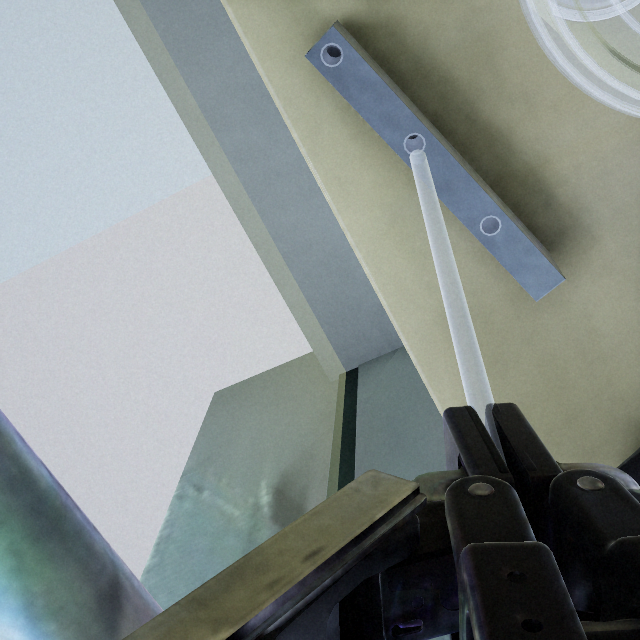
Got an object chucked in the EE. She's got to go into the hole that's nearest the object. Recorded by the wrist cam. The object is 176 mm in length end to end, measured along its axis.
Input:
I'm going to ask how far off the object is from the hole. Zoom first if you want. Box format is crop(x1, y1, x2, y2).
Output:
crop(350, 110, 450, 210)
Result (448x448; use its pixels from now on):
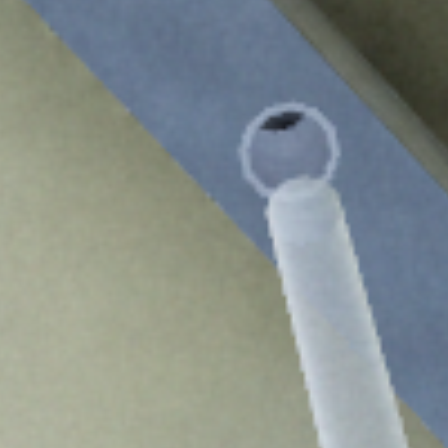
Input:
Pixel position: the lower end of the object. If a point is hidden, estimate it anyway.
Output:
[303, 210]
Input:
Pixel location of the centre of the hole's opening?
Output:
[289, 152]
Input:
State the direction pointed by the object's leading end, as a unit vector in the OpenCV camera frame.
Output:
[-0.01, -0.62, 0.79]
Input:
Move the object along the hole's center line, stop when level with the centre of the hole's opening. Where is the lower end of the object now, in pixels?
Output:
[299, 194]
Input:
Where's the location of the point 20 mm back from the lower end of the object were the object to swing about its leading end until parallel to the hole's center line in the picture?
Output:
[317, 273]
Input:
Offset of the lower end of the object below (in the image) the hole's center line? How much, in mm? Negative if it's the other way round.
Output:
+3.4
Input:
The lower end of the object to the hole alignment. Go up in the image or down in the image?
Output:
Up
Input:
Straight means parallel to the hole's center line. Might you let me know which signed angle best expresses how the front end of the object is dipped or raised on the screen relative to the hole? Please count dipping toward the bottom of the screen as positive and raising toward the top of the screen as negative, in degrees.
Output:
-12°
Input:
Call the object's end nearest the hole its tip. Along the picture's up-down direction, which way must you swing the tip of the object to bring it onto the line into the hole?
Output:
Downward
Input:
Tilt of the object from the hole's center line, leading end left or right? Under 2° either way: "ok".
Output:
Left
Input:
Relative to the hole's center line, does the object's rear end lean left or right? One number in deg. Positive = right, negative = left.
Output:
+4
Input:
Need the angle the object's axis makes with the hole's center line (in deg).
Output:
13
